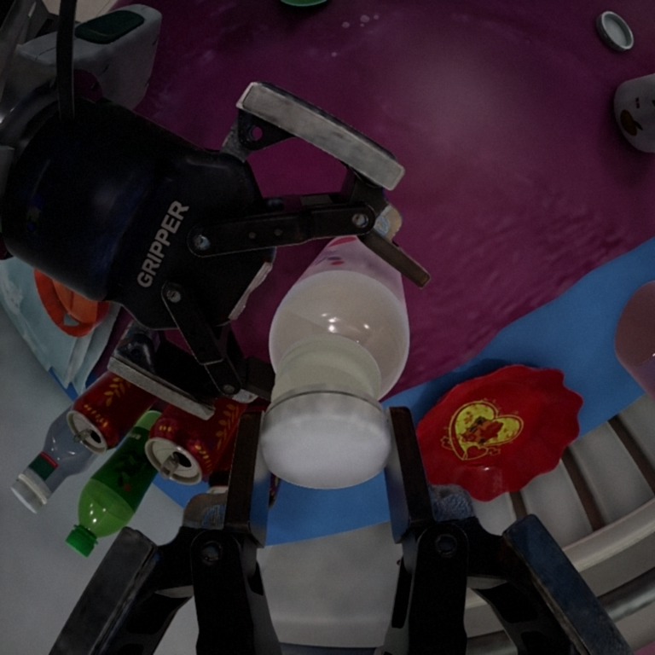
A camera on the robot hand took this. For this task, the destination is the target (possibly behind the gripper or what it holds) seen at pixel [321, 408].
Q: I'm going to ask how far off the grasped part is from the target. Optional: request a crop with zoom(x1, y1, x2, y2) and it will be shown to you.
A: zoom(210, 280, 450, 520)
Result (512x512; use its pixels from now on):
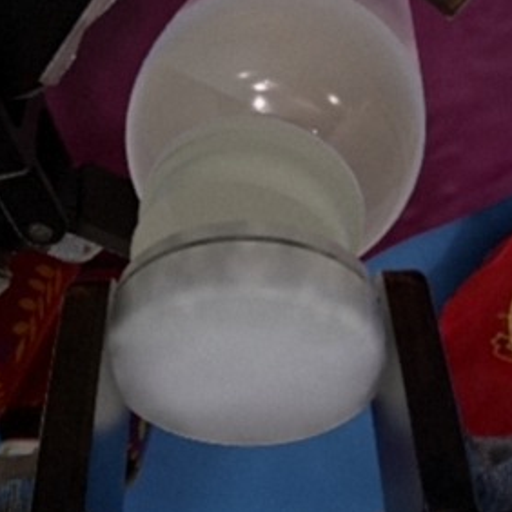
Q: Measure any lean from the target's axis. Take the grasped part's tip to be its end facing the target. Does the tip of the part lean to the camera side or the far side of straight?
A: It leans to the camera side, by 5.8°.
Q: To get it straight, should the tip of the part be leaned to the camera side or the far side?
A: Lean it 5.8° to the far side.
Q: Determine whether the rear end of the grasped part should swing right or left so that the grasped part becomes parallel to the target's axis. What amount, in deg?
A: Left, 8.9 degrees
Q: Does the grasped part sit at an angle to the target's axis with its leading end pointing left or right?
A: Left
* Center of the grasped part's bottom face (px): (246, 316)
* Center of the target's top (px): (236, 273)
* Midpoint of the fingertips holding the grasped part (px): (246, 304)
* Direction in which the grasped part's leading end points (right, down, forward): [0.01, -0.54, 0.84]
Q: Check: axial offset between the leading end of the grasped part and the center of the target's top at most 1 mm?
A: No
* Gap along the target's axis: 9.8 mm
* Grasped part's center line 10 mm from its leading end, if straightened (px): (235, 365)
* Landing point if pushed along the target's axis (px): (255, 275)
